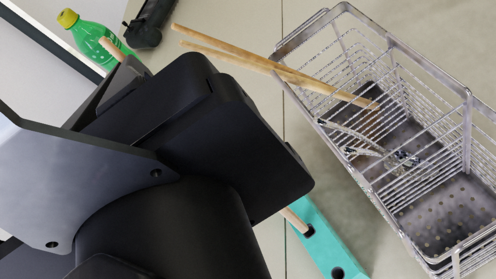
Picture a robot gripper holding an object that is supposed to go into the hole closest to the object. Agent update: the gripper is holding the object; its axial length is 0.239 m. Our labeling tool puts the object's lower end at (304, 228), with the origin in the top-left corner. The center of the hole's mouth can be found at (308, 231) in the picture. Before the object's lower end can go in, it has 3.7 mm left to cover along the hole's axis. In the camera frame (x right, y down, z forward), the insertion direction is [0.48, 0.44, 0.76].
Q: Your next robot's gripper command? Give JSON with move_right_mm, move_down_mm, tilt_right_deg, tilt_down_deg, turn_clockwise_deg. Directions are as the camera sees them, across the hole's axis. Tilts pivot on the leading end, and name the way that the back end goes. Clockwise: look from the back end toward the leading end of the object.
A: {"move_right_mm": 2.7, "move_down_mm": 1.5, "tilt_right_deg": 4, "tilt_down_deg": 9, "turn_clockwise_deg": 0}

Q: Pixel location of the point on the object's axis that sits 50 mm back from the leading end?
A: (279, 205)

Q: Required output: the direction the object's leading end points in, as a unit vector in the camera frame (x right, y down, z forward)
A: [0.52, 0.56, 0.64]

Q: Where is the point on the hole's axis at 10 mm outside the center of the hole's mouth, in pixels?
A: (304, 228)

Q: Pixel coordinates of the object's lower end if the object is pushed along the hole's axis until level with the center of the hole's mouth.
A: (305, 229)
